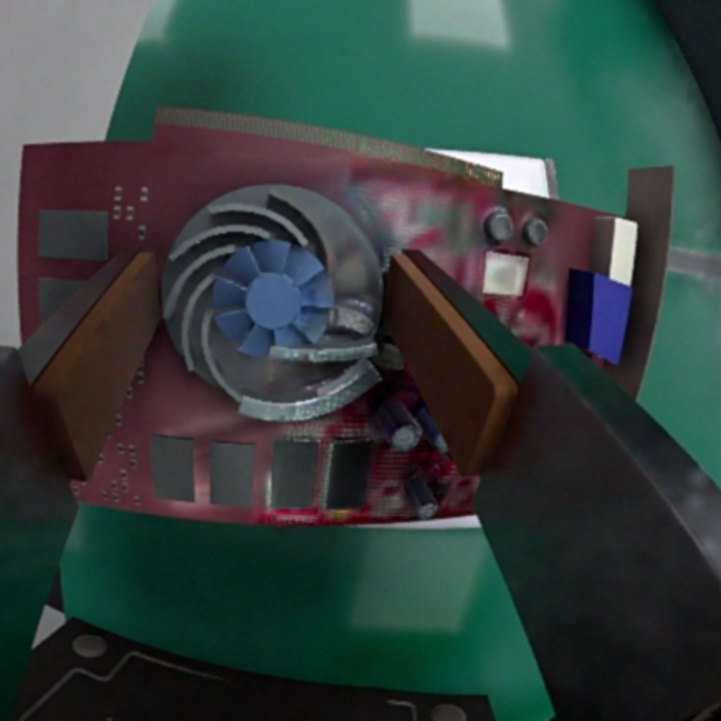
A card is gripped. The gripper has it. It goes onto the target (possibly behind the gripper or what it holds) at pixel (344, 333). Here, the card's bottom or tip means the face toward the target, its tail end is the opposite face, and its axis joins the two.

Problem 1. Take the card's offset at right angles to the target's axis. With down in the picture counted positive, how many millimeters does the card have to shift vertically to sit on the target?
-6.3 mm
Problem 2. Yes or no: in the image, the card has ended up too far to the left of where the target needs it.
No
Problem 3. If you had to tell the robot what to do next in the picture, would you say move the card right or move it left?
I'd say move it left.
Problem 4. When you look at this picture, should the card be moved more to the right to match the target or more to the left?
left
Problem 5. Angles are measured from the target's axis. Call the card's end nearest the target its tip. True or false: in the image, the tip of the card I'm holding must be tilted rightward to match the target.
True
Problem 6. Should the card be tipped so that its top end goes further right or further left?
left
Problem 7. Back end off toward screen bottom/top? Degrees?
Toward screen bottom, 17°
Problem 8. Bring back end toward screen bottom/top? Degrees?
Toward screen top, 17°
